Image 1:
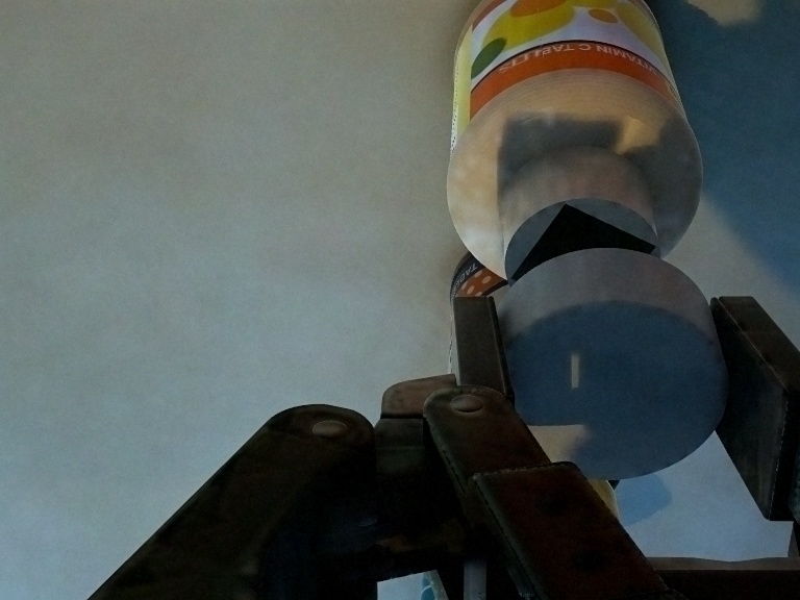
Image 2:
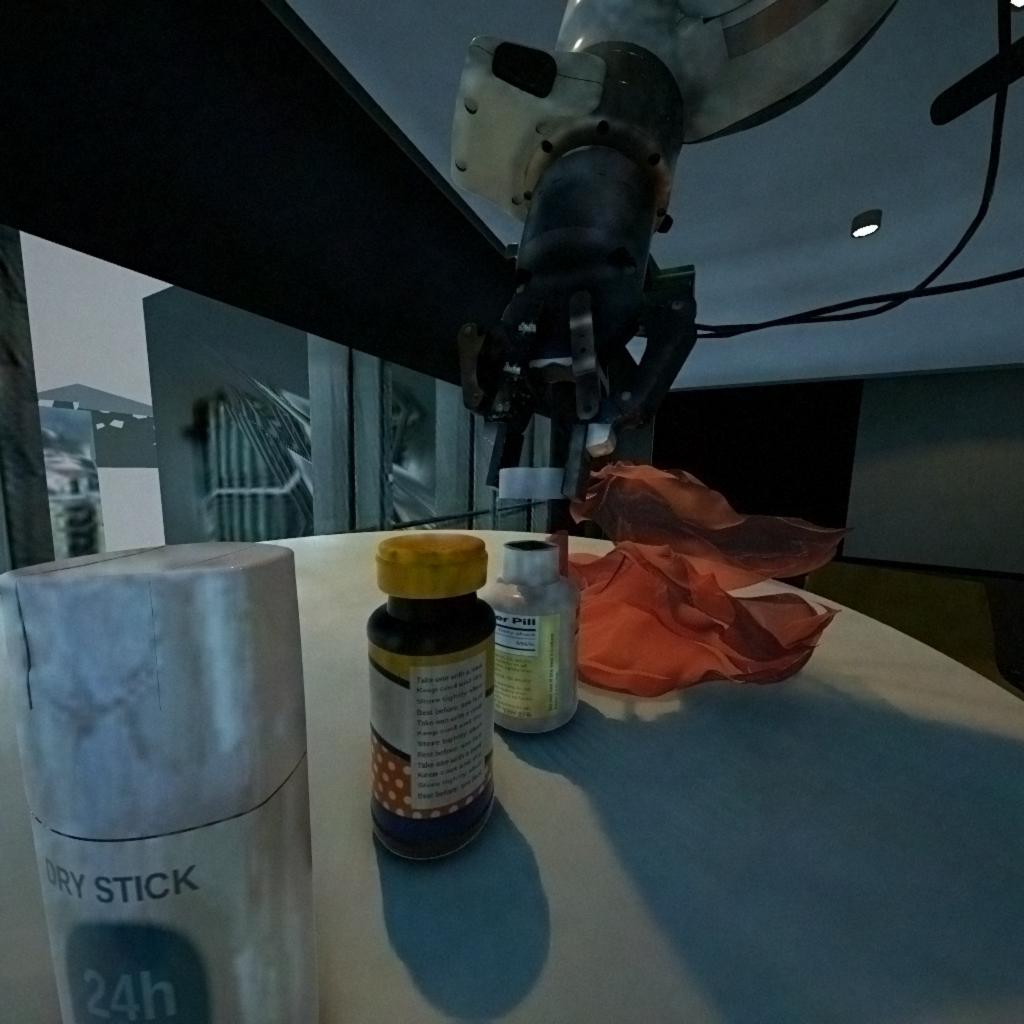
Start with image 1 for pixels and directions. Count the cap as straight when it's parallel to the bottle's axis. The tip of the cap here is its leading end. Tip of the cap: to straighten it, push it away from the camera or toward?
Toward

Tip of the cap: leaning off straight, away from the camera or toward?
Away

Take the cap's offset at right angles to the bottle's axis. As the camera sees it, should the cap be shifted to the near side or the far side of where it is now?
the far side

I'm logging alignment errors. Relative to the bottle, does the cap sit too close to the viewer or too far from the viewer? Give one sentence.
It sits too close to the viewer.

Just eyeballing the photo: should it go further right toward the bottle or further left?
It should go further left.
